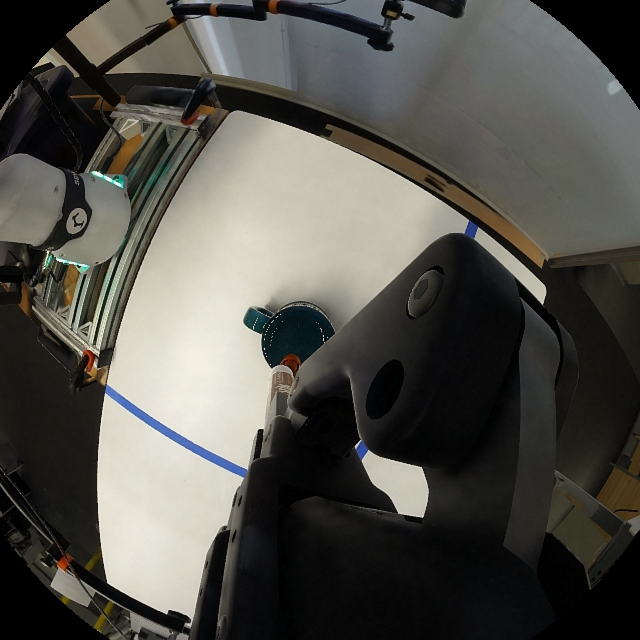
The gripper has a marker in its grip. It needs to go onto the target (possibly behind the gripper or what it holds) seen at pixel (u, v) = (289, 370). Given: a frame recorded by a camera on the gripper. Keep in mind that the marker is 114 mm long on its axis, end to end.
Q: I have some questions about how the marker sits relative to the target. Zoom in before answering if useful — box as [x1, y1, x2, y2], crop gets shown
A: [220, 320, 320, 420]
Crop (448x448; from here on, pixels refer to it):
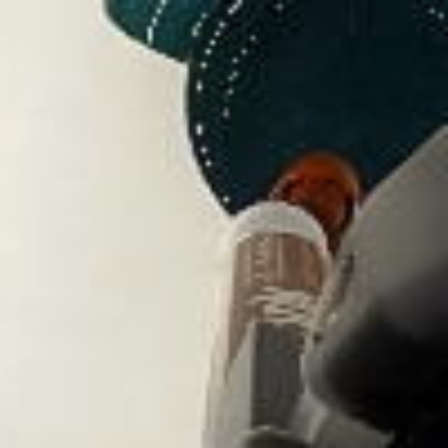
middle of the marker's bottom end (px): (274, 253)
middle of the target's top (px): (311, 228)
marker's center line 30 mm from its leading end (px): (276, 311)
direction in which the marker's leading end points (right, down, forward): [-0.15, -0.07, 0.99]
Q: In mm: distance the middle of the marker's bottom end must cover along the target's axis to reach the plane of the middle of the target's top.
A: Can't tell exactly from this far: about 2 to 24 mm. A closer look would settle it.
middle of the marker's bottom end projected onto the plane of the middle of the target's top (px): (279, 236)
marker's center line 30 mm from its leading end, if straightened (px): (254, 313)
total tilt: 6°
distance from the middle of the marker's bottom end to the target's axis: 5.8 mm
